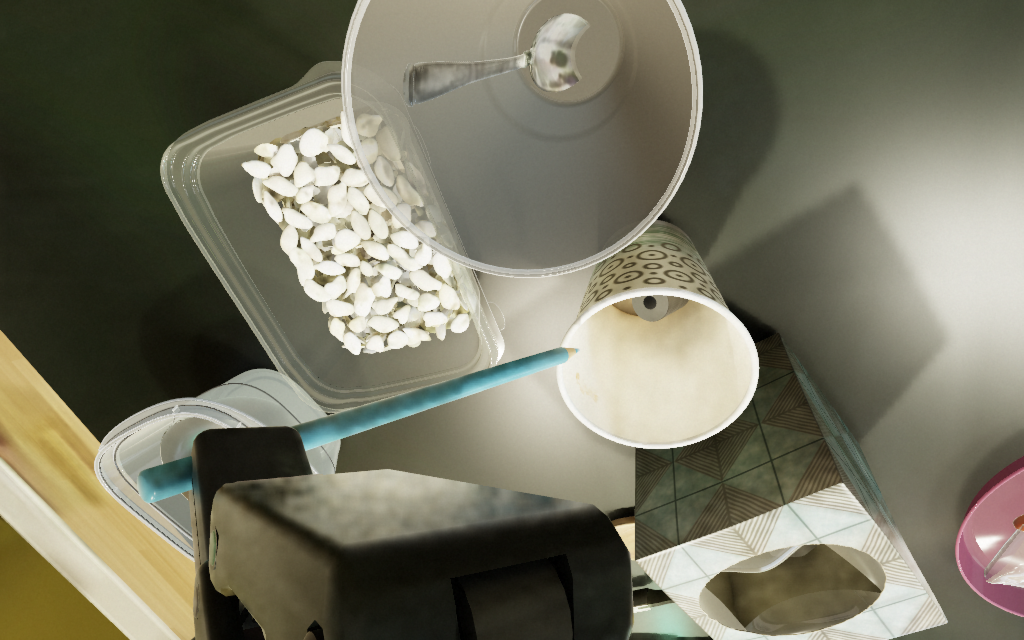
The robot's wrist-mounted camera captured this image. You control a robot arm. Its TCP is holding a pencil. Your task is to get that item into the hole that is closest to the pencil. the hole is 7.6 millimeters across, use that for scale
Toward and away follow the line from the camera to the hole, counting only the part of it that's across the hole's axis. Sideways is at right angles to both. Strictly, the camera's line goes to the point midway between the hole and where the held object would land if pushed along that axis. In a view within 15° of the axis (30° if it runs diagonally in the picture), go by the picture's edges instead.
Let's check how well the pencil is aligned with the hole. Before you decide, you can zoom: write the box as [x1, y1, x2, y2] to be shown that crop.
[490, 220, 680, 410]
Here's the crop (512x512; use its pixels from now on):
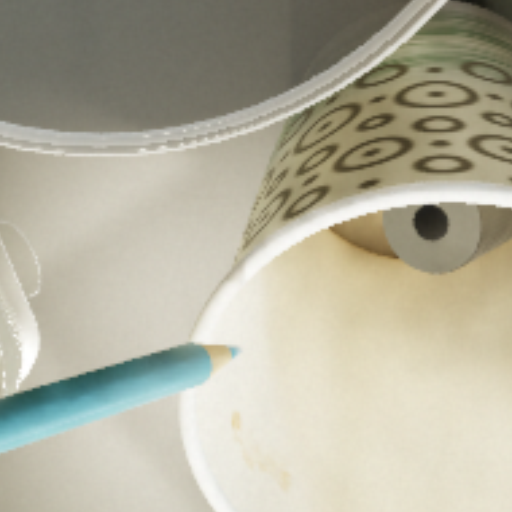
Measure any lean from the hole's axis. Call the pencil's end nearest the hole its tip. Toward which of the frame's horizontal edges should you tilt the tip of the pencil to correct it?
Toward the top edge
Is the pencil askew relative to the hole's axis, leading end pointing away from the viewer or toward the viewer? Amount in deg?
3.6° away
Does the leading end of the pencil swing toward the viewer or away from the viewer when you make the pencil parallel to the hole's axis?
Toward
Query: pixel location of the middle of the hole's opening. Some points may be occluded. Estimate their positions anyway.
[430, 222]
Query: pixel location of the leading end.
[239, 349]
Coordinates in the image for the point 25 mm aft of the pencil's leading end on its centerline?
[155, 376]
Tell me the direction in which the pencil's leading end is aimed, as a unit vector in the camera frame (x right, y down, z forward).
[0.59, -0.12, 0.80]
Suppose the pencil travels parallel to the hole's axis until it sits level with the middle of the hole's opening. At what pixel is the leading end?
[439, 245]
